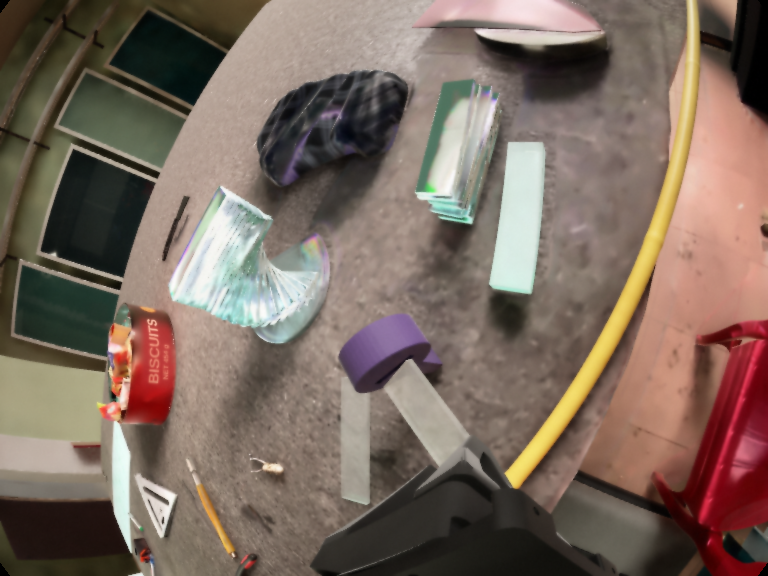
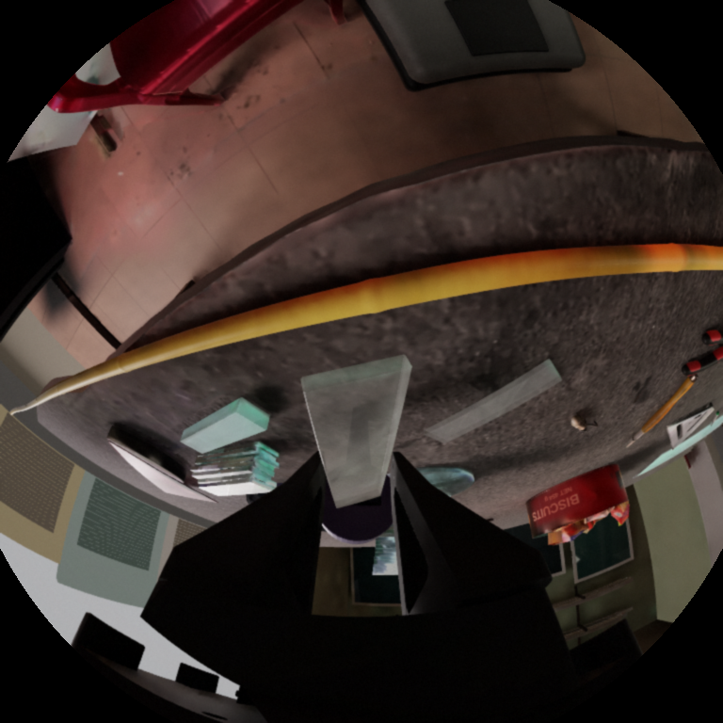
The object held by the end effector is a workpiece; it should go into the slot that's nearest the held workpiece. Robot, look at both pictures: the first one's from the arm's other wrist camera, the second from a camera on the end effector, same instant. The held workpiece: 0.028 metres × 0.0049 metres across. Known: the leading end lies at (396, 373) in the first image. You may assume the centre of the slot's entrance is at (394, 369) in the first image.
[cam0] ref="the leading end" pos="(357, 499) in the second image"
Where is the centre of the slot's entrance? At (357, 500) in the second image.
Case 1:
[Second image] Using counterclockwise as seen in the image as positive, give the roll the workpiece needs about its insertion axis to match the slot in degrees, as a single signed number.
-18.4
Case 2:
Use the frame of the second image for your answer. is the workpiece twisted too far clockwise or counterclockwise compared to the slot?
counterclockwise
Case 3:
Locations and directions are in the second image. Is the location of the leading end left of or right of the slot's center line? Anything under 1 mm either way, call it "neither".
neither
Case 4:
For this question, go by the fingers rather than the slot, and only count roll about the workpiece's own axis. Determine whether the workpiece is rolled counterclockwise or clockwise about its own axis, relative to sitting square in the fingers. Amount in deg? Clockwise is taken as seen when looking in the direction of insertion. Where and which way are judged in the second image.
17.6 degrees counterclockwise
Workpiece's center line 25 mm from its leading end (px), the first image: (421, 407)
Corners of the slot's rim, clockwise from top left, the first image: (374, 383), (410, 355), (414, 355), (379, 383)
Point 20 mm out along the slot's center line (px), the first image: (412, 398)
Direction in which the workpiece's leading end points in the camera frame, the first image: [-0.53, -0.68, 0.50]
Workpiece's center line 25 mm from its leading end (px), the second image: (357, 487)
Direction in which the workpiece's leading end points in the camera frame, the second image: [-0.01, 0.68, 0.73]
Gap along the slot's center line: 0.0025 m
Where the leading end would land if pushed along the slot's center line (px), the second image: (357, 500)
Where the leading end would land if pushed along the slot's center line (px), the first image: (394, 369)
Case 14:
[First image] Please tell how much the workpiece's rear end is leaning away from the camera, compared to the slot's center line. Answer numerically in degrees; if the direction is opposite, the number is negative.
-1.3
